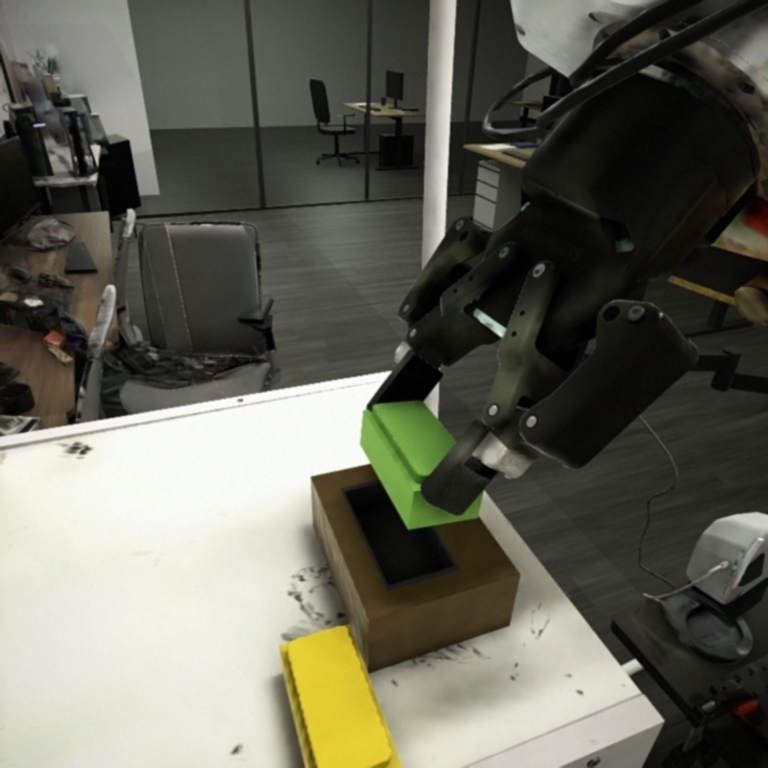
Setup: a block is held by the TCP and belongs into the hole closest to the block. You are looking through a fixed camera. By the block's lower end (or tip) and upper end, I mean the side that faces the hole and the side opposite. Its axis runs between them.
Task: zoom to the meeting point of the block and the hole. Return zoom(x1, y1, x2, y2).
zoom(290, 360, 590, 660)
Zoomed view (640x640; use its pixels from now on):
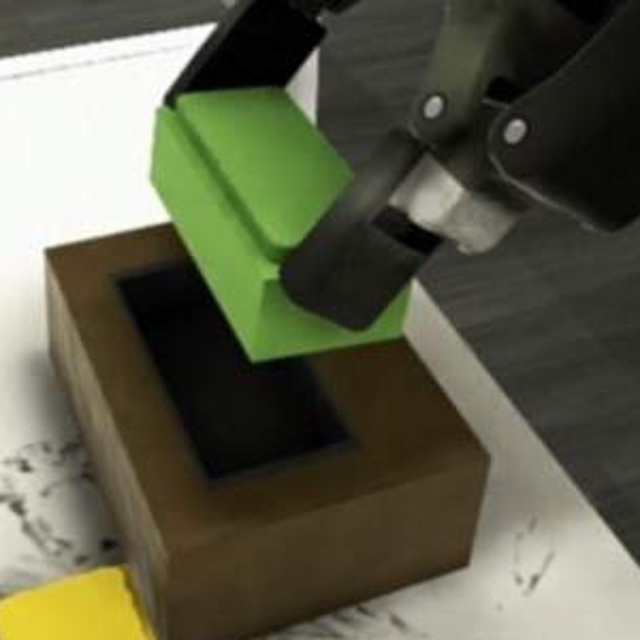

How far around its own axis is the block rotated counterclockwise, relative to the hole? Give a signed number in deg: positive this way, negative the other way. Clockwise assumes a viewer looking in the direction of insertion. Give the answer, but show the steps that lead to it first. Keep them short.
Across its lower end, its midline runs from x=194, y=261 to x=332, y=242
Matched to the hole, that would run from x=195, y=262 to x=331, y=242
So it's rolled about 1° clockwise
Answer: -1

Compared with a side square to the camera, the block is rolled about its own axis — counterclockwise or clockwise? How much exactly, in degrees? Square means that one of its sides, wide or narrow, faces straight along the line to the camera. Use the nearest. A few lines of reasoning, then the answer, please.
Across its lower end, its midline runs from x=194, y=261 to x=332, y=242
Square to the camera, that would run from x=191, y=240 to x=339, y=264
So it's rolled about 27° counterclockwise
Answer: counterclockwise, 27°

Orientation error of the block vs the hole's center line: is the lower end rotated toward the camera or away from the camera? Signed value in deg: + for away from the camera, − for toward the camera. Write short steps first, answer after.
If it were straight, the block would be seen about 50° from end-on
It's seen about 55° from end-on
Its upper end leans 55 - 50 = 5° away from the camera, so its lower end points toward the camera
Answer: -5

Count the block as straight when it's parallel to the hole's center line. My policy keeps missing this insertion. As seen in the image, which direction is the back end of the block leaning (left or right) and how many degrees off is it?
Right, 4 degrees

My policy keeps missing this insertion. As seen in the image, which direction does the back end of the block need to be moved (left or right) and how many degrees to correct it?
Left, 4 degrees

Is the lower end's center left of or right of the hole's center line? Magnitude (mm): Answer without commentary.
right, 7.5 mm

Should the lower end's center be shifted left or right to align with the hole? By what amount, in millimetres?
left, 7.5 mm

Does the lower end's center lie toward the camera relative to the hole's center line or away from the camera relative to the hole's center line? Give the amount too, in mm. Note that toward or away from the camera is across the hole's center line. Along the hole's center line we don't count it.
toward, 4.1 mm
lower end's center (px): x=264, y=252
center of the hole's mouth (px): x=225, y=354
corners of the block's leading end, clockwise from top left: x=148, y=179, x=275, y=165, x=401, y=337, x=251, y=362
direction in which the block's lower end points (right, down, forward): [-0.10, 0.89, 0.45]
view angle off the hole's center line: 45°
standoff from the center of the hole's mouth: 34.6 mm
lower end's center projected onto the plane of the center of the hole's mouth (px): x=257, y=369
